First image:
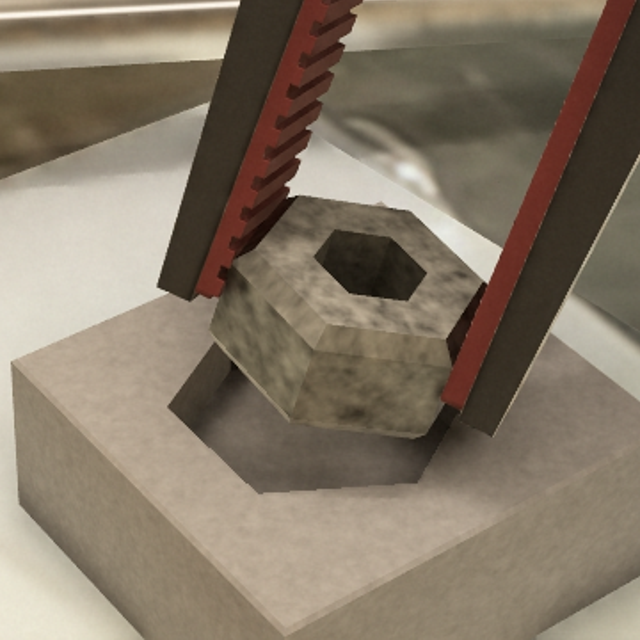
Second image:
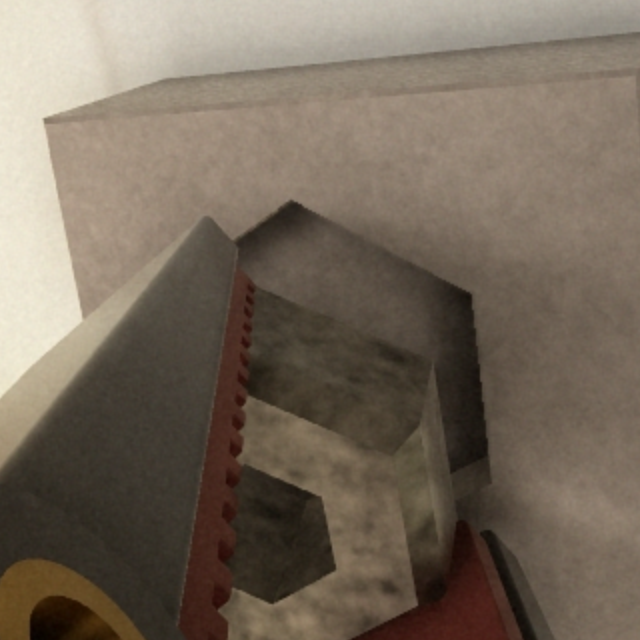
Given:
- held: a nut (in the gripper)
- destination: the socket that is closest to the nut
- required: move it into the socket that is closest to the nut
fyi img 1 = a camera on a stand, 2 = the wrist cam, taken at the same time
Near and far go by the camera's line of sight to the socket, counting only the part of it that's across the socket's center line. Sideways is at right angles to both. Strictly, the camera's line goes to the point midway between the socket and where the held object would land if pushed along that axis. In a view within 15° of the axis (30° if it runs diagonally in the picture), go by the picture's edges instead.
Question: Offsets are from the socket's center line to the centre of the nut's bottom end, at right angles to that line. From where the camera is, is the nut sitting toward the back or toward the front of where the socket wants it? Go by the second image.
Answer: back
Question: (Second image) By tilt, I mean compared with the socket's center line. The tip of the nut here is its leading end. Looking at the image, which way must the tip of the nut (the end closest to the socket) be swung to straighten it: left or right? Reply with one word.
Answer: right
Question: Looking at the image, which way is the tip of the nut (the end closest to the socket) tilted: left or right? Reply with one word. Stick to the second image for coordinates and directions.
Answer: left
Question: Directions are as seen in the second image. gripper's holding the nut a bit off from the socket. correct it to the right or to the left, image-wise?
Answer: to the left
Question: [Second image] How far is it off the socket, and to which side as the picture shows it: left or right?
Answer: 2 mm to the right
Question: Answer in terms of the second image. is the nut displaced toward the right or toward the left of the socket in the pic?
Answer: toward the right
